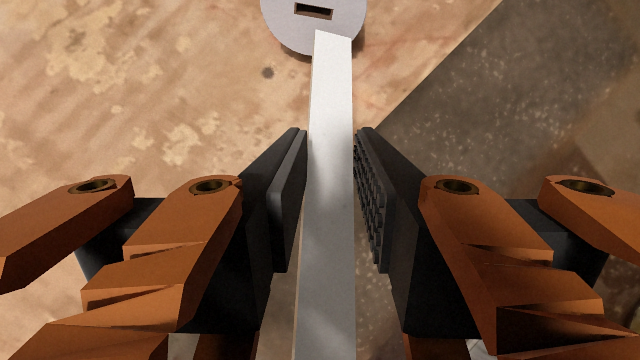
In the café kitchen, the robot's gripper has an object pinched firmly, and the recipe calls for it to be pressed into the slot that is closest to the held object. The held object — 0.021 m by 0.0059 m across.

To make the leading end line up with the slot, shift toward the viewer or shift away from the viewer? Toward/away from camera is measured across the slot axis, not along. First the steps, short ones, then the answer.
Leading end at [332, 38], slot at [313, 11]
Gap along the axis ≈ 26.8 mm
Pushed straight in, it lands at [333, 8]
Its miss has a component of 4.3 px toward the viewer
Scale that way ≈ 1.62 px/mm
Offset = 4.3 / 1.62 = 2.7 mm
Answer: Away
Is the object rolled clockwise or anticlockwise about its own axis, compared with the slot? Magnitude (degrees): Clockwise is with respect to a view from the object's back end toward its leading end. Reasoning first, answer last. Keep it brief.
Across its leading end, its midline runs from [314, 33] to [349, 42]
Matched to the slot, that would run from [314, 35] to [349, 41]
So it's rolled about 5° clockwise
Answer: 5° clockwise
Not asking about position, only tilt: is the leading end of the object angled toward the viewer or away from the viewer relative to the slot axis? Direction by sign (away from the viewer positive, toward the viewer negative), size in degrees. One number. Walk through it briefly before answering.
If it were straight, the object would be seen about 37° from end-on
It's seen about 38° from end-on
Its back end leans 38 - 37 = 1° away from the viewer, so its leading end points toward the viewer
Answer: -1
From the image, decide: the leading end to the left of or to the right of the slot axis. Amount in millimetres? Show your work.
Leading end at [332, 38], slot at [313, 11]
Gap along the axis ≈ 26.8 mm
Pushed straight in, it lands at [333, 8]
Its miss has a component of 19.6 px to the right
Scale that way ≈ 1.61 px/mm
Offset = 19.6 / 1.61 = 12.2 mm
Answer: 12.2 mm right
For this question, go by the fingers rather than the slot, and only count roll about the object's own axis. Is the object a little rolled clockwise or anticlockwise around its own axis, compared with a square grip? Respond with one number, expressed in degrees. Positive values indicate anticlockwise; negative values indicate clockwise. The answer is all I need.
-16
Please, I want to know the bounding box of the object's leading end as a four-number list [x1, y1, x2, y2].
[313, 29, 351, 46]
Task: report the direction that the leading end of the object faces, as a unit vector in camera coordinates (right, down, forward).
[0.04, -0.92, 0.40]
